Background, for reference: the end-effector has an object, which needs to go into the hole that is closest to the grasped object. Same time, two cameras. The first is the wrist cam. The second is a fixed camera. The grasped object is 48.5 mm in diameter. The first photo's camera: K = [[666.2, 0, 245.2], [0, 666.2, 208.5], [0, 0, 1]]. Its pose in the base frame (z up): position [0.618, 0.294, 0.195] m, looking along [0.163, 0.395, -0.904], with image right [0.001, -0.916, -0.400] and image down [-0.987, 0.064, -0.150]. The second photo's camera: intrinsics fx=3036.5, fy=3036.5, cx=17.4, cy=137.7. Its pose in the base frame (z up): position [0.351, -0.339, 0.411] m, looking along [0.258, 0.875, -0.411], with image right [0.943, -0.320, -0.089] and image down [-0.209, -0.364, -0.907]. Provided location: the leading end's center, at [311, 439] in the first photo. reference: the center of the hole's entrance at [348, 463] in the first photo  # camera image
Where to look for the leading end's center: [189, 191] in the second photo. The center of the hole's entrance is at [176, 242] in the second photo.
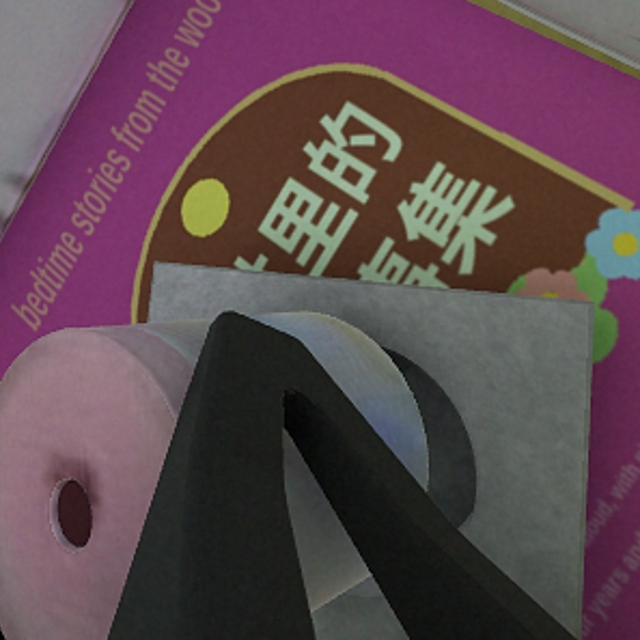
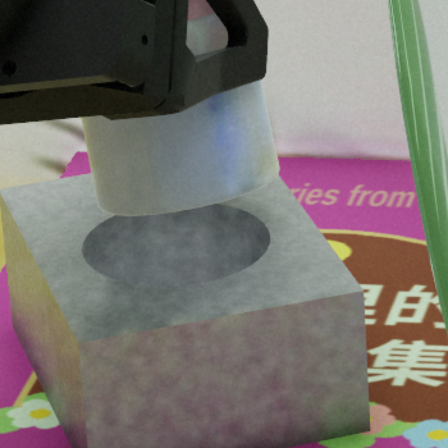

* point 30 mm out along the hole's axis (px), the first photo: [300, 499]
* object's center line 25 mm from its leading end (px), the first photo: [225, 466]
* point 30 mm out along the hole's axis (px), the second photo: [168, 138]
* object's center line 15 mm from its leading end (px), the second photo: [178, 136]
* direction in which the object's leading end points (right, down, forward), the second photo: [0.20, 0.96, 0.17]
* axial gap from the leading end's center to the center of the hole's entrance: 11.7 mm
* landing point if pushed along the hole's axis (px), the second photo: [192, 231]
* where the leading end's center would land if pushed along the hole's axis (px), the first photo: [328, 430]
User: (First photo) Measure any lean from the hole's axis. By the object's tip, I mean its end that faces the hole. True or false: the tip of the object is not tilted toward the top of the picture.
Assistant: False
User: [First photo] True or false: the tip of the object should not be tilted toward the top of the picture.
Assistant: True
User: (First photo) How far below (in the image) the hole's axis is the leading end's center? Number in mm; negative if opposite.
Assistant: -6.2
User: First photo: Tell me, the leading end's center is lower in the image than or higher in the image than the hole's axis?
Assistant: higher
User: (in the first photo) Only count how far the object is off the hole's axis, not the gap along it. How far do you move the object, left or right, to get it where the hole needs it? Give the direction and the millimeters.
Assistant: 4.0 mm right
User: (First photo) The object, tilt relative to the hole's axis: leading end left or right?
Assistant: right
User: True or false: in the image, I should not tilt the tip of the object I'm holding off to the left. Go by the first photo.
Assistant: False
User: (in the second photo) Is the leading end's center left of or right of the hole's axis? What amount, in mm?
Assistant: 4.5 mm right
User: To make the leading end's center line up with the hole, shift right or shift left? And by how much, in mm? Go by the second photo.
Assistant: 4.5 mm left
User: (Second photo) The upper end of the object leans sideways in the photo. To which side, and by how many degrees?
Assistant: Left, 7°
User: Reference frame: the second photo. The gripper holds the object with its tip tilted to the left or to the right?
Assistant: The tip is tilted to the right.
